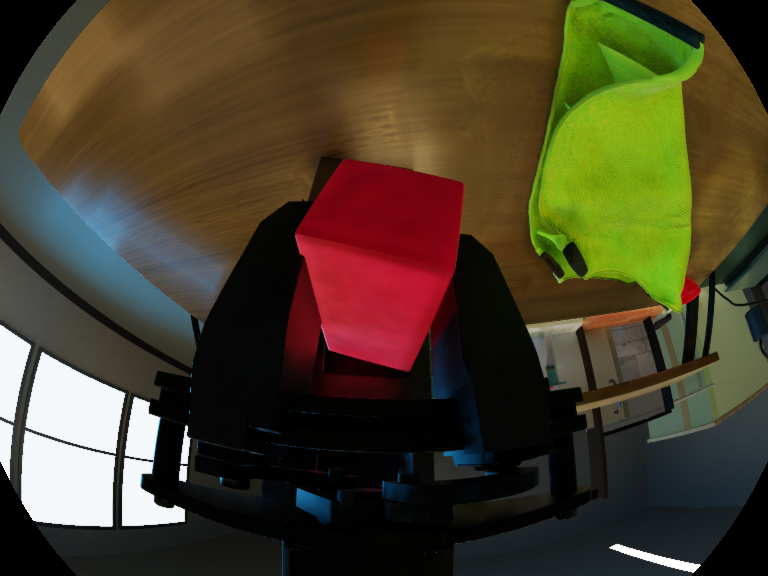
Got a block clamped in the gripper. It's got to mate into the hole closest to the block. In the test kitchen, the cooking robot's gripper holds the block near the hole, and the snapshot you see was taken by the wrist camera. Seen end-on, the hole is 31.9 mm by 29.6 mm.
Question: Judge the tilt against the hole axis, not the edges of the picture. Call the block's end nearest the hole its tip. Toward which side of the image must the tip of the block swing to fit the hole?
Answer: Left
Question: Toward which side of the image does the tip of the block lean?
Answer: Right
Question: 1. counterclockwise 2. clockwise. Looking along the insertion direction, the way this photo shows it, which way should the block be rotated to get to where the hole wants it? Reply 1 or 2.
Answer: 1
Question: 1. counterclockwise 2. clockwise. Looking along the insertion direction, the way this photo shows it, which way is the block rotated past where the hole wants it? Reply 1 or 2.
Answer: 2
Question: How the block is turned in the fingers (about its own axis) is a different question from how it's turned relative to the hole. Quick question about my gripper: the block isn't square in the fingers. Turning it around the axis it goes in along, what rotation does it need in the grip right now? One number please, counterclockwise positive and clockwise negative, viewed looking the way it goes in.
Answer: 14°
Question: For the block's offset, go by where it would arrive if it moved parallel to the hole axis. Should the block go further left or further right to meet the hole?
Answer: left
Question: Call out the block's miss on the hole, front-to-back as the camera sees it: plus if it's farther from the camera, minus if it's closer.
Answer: +3.4 mm
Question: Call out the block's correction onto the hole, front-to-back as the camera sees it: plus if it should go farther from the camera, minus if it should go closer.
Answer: -3.4 mm
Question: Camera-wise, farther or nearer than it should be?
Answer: Farther
